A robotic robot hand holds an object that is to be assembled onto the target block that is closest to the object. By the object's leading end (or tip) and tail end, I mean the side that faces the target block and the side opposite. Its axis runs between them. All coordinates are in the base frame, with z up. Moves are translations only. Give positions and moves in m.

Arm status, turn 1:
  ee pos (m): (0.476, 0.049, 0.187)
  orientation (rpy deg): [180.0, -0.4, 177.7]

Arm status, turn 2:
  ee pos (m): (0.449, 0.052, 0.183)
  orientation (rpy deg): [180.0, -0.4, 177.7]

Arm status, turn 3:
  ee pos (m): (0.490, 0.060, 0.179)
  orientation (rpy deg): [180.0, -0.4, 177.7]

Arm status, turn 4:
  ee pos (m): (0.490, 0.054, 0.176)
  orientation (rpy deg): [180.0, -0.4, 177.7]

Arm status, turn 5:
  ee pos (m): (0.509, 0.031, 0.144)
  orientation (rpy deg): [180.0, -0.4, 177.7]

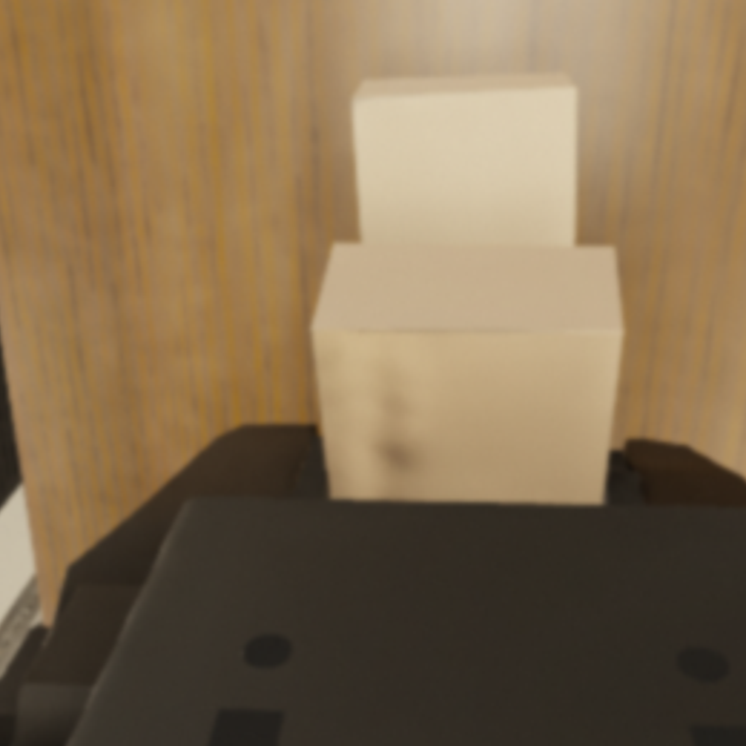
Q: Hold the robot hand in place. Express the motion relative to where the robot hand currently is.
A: (0.000, 0.000, 0.000)
